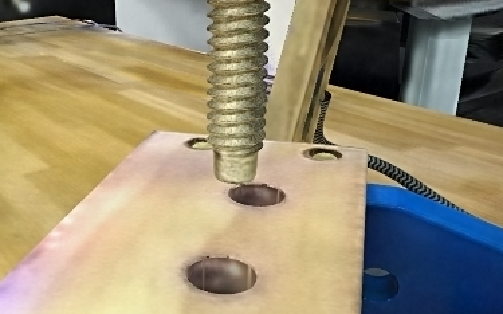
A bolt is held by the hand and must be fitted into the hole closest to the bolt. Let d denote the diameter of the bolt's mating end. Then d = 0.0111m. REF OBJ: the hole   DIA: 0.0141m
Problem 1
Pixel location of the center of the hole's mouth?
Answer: (221, 273)

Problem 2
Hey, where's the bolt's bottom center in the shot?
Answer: (234, 177)

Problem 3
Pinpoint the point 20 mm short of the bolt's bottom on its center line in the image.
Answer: (236, 80)

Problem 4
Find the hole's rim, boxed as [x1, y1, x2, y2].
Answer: [187, 256, 256, 293]

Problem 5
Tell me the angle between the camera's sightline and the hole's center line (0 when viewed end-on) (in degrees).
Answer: 58°

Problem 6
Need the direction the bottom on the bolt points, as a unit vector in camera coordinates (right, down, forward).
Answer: [0.06, 0.93, 0.37]

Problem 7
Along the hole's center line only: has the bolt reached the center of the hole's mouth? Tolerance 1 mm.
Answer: no

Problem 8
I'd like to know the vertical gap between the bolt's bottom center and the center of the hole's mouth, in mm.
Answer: 19.5 mm

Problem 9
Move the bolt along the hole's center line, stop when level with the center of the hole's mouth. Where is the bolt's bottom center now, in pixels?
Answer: (232, 260)

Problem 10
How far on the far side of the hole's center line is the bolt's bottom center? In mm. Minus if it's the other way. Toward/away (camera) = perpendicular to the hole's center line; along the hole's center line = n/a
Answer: 5.4

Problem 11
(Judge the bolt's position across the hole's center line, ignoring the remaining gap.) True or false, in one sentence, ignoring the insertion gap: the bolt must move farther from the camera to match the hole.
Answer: False, it must not move farther from the camera.

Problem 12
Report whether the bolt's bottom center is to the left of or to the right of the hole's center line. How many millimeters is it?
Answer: right, 2.1 mm

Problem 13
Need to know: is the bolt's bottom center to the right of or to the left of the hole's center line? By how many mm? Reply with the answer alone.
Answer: right, 2.1 mm

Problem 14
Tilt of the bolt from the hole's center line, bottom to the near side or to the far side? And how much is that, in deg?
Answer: 0°

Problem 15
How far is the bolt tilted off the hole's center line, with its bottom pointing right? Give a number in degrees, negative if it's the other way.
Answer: 1
